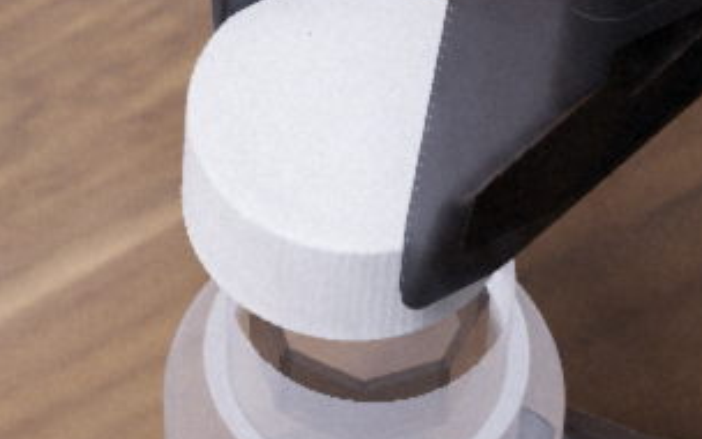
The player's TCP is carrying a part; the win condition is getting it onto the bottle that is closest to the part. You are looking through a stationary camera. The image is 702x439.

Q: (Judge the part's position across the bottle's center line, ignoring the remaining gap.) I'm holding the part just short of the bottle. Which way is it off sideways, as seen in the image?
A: Left.

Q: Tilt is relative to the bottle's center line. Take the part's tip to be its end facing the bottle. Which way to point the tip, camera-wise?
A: Away from the camera.

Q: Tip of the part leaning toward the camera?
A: Yes

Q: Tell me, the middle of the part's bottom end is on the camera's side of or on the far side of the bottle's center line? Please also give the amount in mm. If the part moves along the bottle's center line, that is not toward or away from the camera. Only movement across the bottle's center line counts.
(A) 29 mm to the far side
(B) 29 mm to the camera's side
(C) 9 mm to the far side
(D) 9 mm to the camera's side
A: C

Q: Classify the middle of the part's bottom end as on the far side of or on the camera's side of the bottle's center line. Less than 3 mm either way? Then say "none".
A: Far side
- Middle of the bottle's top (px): (370, 286)
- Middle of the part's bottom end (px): (349, 200)
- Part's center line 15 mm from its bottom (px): (355, 123)
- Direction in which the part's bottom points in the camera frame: [-0.03, 0.56, 0.83]
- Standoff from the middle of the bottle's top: 3 mm
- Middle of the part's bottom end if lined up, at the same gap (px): (371, 270)
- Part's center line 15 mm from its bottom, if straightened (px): (352, 128)
